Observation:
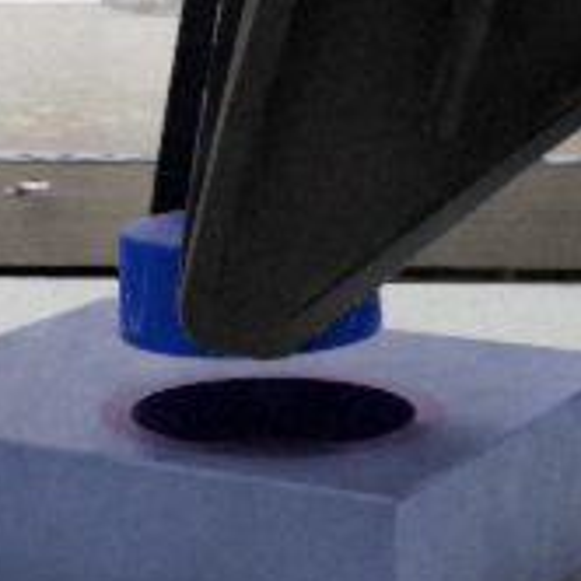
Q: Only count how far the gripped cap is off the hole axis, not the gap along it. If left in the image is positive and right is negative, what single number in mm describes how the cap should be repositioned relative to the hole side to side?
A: -2 mm

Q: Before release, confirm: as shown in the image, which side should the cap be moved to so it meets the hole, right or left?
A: Right

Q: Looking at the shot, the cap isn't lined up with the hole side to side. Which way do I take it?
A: Right

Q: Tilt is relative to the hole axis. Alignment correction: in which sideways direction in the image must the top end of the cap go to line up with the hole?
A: Right
